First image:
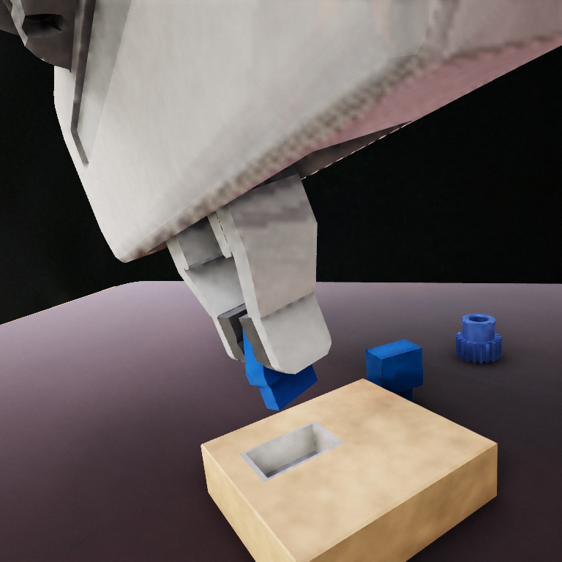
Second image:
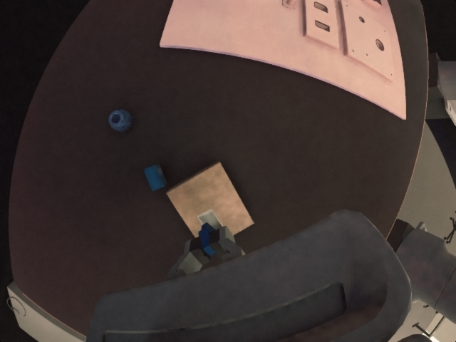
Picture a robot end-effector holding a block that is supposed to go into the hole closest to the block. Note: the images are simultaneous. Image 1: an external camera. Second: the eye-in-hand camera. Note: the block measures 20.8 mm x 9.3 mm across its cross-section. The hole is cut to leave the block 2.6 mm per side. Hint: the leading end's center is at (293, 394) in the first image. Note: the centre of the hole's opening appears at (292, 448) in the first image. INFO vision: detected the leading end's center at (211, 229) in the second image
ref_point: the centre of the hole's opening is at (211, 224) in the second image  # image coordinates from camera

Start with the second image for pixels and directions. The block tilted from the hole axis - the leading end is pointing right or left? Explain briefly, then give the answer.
Leading end at (211, 229)
20 mm back along its center line: (210, 245)
If it were straight, that would be at (212, 239)
The difference has a component of 3.0 px left
At about 1.25 px/mm, that's 3.0 / 1.25 = 2.4 mm
Its rear end leans asin(2.4 / 20) = 7° that way, so its leading end points right
Answer: right
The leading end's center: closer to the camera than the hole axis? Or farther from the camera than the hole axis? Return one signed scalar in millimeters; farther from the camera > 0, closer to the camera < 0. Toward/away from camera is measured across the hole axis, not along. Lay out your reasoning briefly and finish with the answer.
The second image: leading end at (211, 229), hole at (211, 224)
The first image: leading end at (293, 394), hole at (292, 448)
Let g be the gap along the axis, d the offset away from the second image's camera, and s the offset to the right in the second image
s ≈ -1.6 mm
In the second image it looks 4.6 mm out along the axis: 0.39 g + 0.92 d + 0.01 s = 4.6
In the first image it looks 15.5 mm out along the axis: 0.83 g - 0.07 d - 0.55 s = 15.5
Solving: g = 17.4 mm, d = -2.4 mm
Answer: -2.4
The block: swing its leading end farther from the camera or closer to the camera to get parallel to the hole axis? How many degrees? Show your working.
If it were straight, the block would be seen about 24° from end-on
It's seen about 39° from end-on
Its rear end leans 39 - 24 = 15° farther from the camera, so its leading end points closer to the camera
Answer: 15° farther
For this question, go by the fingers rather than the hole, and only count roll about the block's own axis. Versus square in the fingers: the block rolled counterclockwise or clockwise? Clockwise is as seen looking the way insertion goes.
counterclockwise
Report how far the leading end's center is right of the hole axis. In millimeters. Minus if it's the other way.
-1.6
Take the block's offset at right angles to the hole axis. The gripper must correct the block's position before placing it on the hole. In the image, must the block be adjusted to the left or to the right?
To the right
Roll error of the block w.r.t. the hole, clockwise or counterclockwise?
counterclockwise
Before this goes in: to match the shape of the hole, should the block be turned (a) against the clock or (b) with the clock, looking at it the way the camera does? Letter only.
b
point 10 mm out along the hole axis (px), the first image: (289, 419)
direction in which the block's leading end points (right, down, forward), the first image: [0.36, 0.92, 0.13]
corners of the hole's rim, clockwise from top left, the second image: (198, 217), (211, 210), (224, 231), (212, 238)
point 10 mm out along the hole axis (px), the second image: (212, 228)
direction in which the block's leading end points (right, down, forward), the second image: [-0.05, -0.38, 0.93]
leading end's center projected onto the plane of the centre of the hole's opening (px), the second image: (209, 222)
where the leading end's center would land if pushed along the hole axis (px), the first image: (298, 444)
